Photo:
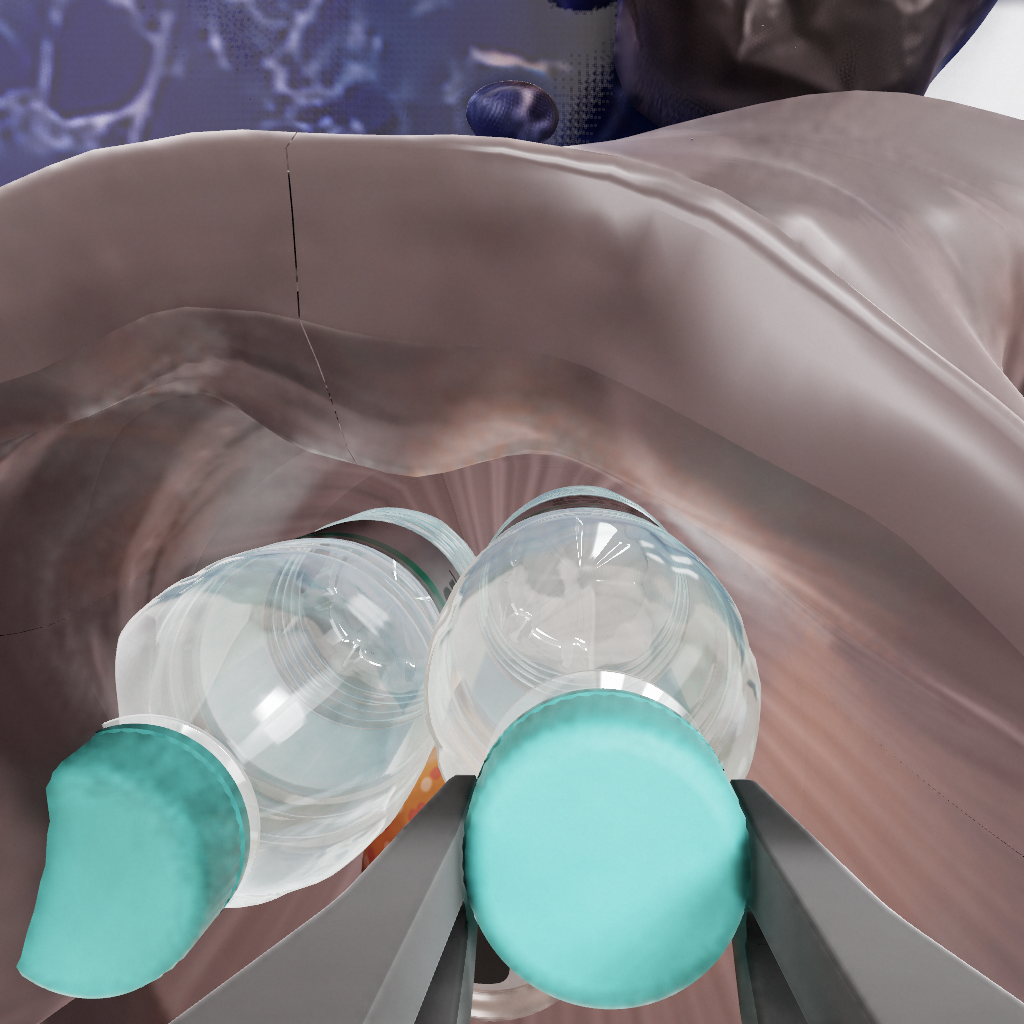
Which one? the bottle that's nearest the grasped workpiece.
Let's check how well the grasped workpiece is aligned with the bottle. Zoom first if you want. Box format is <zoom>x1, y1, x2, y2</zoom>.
<zoom>230, 454, 800, 1024</zoom>
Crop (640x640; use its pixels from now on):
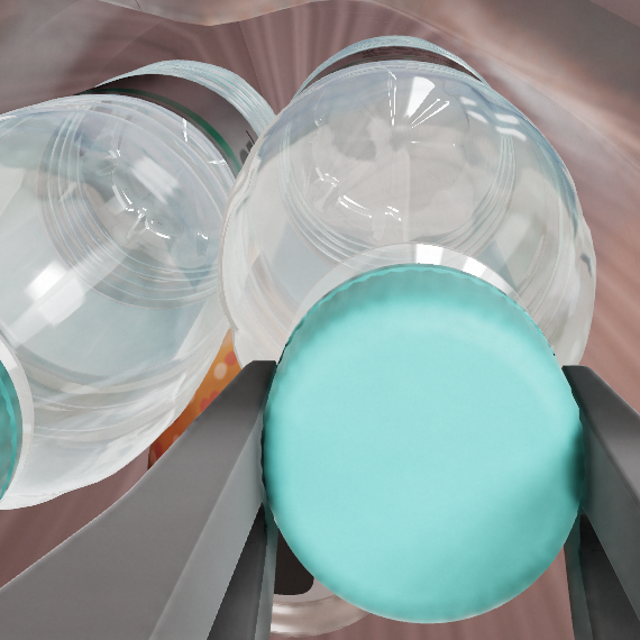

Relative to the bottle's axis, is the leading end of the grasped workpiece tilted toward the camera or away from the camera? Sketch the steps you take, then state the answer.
If it were straight, the grasped workpiece would be seen about 23° from end-on
It's seen about 18° from end-on
Its rear end leans 23 - 18 = 5° toward the camera, so its leading end points away from the camera
Answer: away

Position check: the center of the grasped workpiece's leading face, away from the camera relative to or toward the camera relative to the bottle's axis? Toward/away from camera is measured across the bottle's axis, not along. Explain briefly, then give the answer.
Leading end at (417, 408), bottle at (412, 373)
Gap along the axis ≈ 15.2 mm
Pushed straight on, it lands at (412, 357)
Its miss has a component of 16.0 px toward the camera
Scale that way ≈ 7.98 px/mm
Offset = 16.0 / 7.98 = 2.0 mm
Answer: toward
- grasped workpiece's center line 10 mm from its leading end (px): (420, 441)
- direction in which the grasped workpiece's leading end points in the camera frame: [0.07, 0.01, 1.00]
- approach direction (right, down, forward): [0.06, -0.08, 1.00]
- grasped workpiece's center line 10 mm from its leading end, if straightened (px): (420, 450)
